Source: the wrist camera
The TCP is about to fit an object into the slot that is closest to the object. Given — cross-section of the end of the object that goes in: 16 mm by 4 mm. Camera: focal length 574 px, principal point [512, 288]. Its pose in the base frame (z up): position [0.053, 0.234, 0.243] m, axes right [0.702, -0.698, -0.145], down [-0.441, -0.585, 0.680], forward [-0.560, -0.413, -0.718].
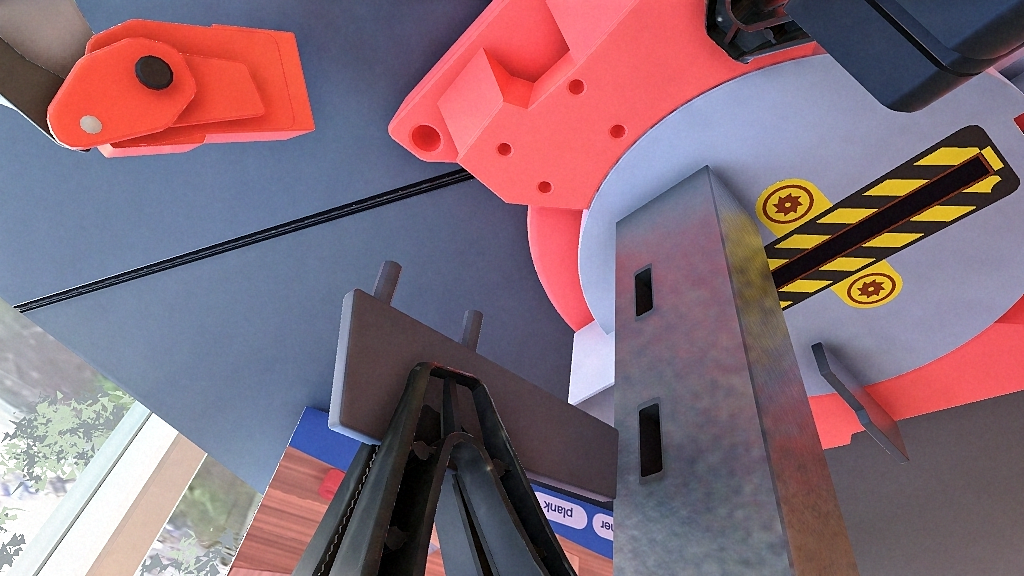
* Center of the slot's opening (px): [650, 438]
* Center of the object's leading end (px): [612, 465]
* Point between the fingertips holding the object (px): [436, 381]
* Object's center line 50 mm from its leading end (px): [419, 374]
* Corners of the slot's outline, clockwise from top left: [638, 410], [658, 402], [662, 471], [640, 478]
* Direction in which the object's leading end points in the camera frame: [0.74, 0.46, 0.49]
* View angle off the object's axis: 44°
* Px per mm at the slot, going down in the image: 4.5
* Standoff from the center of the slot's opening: 6.0 mm
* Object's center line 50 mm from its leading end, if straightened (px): [435, 336]
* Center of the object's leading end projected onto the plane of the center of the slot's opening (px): [629, 478]

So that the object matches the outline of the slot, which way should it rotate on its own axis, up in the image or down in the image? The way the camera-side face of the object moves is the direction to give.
Up

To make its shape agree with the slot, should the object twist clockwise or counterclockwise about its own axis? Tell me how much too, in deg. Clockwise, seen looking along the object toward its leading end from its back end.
Counterclockwise, 9°

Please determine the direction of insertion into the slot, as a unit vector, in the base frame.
[0.00, -1.00, 0.00]

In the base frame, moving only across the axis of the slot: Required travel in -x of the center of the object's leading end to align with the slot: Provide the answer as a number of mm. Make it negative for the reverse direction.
-5.6

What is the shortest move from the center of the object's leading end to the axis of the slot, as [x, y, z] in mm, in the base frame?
[5.6, 0.0, -8.0]

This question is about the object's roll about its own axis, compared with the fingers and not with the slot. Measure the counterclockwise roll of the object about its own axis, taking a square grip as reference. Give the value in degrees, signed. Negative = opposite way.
-10

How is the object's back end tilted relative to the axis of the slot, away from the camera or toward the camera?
Toward

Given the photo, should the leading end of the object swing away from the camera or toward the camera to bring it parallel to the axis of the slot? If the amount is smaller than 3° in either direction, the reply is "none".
Toward
